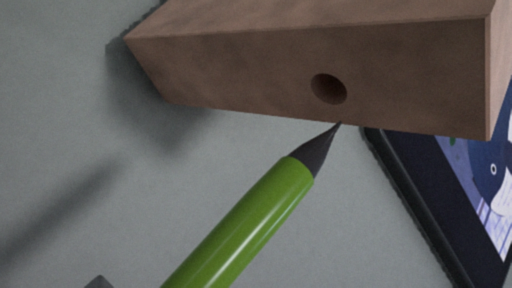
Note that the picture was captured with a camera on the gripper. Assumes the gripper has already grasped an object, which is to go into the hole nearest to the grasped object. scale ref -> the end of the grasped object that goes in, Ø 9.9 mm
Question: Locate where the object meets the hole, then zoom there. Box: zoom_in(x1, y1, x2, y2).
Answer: zoom_in(270, 40, 500, 270)
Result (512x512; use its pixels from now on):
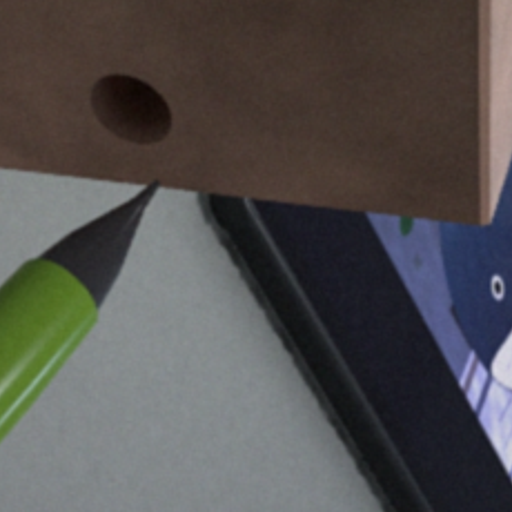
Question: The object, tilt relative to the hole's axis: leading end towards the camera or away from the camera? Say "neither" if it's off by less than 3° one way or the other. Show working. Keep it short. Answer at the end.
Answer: Leading end at [157, 182]
20 mm back along its center line: [52, 301]
If it were straight, that would be at [73, 319]
The difference has a component of 2.0 px towards the camera
At about 4.71 px/mm, that's 2.0 / 4.71 = 0.4 mm
Its back end leans asin(0.4 / 20) = 1° that way, so its leading end points away from the camera
Answer: neither
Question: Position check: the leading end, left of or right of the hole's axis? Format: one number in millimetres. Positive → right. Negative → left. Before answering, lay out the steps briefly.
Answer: Leading end at [157, 182], hole at [130, 110]
Gap along the axis ≈ 8.5 mm
Pushed straight in, it lands at [188, 132]
Its miss has a component of 60.8 px right
Scale that way ≈ 8.62 px/mm
Offset = 60.8 / 8.62 = 7.1 mm
Answer: 7.1
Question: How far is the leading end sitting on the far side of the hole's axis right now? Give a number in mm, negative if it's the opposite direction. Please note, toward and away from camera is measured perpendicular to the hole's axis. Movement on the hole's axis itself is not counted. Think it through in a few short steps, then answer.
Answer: Leading end at [157, 182], hole at [130, 110]
Gap along the axis ≈ 8.5 mm
Pushed straight in, it lands at [188, 132]
Its miss has a component of 11.2 px towards the camera
Scale that way ≈ 5.85 px/mm
Offset = 11.2 / 5.85 = 1.9 mm
Answer: -1.9
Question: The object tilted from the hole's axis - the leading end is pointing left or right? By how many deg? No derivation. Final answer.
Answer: right, 8°
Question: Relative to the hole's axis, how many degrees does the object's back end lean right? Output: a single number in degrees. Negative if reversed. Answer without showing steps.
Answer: -8
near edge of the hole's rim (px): [146, 82]
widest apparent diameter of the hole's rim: 89 px
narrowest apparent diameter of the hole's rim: 60 px
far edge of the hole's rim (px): [115, 135]
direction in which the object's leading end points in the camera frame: [0.63, -0.62, 0.48]
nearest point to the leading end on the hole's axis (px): [97, 158]
